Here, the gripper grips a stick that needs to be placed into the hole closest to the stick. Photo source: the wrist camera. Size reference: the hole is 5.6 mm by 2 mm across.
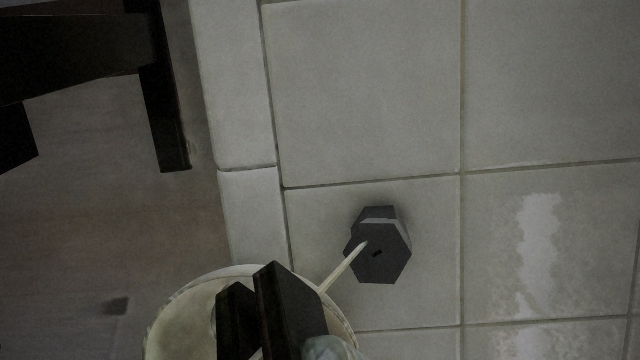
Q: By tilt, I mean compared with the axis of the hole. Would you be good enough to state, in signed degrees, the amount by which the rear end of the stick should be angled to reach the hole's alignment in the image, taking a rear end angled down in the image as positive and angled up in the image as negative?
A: -4°
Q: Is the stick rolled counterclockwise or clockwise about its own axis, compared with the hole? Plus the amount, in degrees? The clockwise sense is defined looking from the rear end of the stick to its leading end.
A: 1 degree clockwise
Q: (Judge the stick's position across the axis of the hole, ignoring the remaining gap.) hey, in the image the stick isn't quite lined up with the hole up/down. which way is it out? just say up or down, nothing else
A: up
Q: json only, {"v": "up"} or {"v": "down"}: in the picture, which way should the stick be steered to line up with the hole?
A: {"v": "down"}
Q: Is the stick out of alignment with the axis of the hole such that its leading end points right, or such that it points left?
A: right
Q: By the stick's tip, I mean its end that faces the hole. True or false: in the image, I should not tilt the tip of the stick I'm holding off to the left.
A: False
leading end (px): (363,243)
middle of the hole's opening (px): (376,253)
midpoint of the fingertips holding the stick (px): (269,293)
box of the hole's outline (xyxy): [371, 249, 382, 257]
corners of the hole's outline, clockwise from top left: (371,254), (380,249), (382,252), (372,257)
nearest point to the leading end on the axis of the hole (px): (375,254)
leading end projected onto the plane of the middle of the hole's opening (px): (364,242)
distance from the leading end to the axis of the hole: 8 mm
